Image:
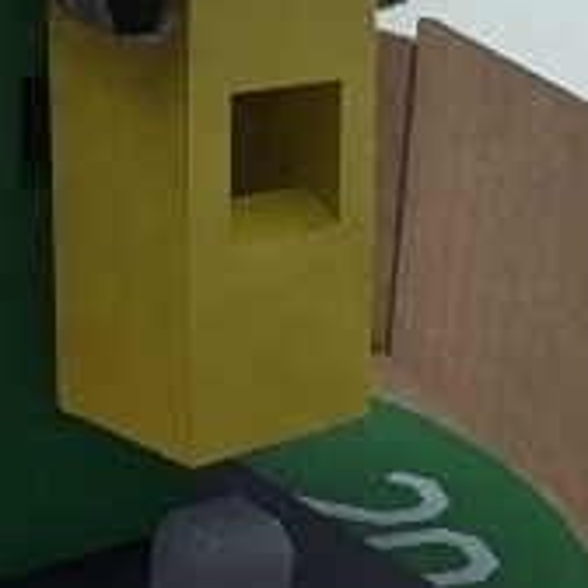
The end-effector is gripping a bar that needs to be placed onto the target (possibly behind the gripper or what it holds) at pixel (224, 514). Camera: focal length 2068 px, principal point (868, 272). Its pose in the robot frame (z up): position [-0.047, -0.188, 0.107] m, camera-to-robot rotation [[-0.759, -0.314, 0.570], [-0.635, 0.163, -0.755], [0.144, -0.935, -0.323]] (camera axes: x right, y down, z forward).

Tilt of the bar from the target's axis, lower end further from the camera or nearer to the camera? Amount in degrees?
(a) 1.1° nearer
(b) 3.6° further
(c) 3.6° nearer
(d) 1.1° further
c

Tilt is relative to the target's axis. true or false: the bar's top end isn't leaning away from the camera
false

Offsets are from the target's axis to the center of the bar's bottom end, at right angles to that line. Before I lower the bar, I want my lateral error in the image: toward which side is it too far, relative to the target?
The left.

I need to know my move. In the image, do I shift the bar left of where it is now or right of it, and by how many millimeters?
Right of it, 0.8 mm

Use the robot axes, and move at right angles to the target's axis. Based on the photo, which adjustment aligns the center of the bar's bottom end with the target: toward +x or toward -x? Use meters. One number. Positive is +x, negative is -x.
-0.0031

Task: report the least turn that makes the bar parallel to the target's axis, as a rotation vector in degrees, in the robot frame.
[0, -4, 0]

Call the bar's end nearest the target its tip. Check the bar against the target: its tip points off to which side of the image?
Right

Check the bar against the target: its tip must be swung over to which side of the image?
Left

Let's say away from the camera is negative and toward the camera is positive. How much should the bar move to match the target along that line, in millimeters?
+3.1 mm
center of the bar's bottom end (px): (215, 413)
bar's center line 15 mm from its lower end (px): (215, 189)
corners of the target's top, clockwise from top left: (159, 508), (237, 487), (289, 520), (211, 543)
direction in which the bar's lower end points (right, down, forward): [-0.08, 0.96, 0.28]
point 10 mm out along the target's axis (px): (231, 372)

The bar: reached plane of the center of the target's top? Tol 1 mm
no
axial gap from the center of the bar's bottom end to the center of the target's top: 0.0057 m
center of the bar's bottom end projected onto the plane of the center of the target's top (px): (212, 492)
